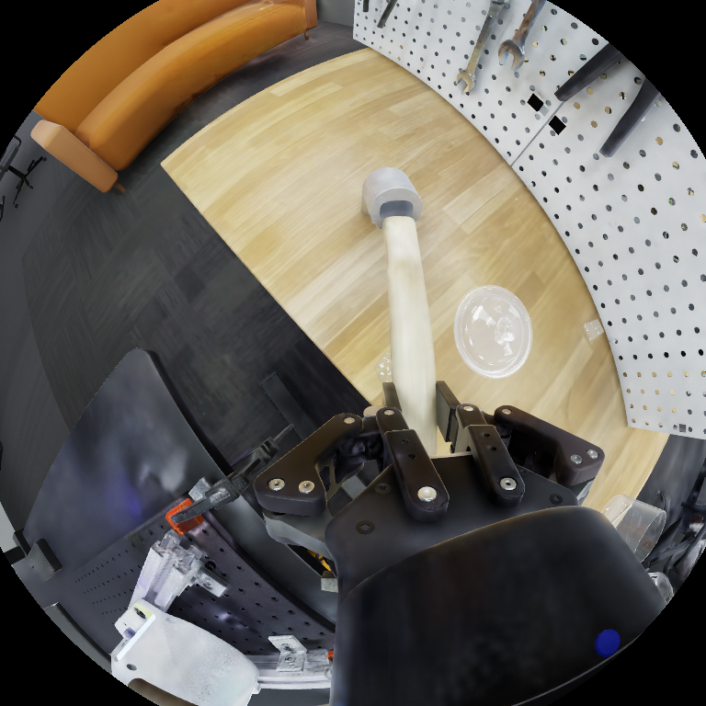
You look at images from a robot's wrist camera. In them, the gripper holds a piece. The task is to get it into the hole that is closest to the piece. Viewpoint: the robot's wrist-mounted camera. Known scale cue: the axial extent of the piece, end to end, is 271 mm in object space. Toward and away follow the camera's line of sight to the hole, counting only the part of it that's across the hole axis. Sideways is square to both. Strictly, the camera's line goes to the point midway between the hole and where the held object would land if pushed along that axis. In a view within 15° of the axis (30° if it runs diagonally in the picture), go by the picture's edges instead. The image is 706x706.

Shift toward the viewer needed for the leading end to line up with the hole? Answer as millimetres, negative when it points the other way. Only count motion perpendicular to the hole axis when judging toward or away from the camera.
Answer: 11.7
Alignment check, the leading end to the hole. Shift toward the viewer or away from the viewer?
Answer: toward
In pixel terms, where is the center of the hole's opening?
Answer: x=396, y=210
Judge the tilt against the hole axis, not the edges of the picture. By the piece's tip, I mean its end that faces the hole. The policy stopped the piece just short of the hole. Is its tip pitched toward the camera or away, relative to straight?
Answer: Its tip is pitched toward the camera.
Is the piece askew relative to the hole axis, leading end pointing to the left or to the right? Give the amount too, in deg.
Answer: right, 10°
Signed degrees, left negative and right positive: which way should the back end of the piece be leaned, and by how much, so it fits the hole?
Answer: +10°
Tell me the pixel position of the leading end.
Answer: x=398, y=223
